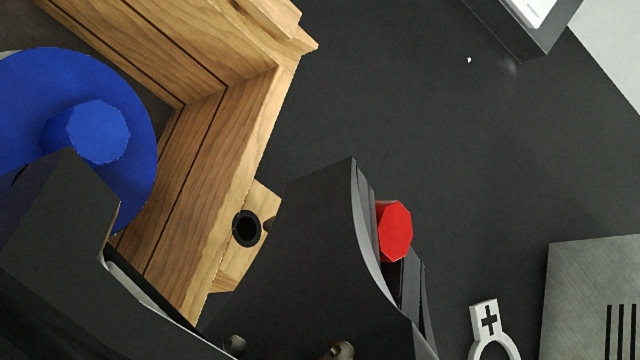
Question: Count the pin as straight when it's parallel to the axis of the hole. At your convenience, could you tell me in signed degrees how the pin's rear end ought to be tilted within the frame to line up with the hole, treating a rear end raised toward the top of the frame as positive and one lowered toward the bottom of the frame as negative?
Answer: +9°
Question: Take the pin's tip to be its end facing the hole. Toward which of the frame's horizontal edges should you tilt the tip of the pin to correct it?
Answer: Toward the bottom edge
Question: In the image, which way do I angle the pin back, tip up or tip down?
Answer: Tip down
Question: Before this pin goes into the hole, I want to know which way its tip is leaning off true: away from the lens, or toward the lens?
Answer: Toward the lens
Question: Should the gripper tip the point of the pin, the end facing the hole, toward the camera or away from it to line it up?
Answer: Away from it
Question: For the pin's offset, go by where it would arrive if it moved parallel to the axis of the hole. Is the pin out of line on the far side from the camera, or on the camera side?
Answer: On the far side from the camera, 4.2 mm.
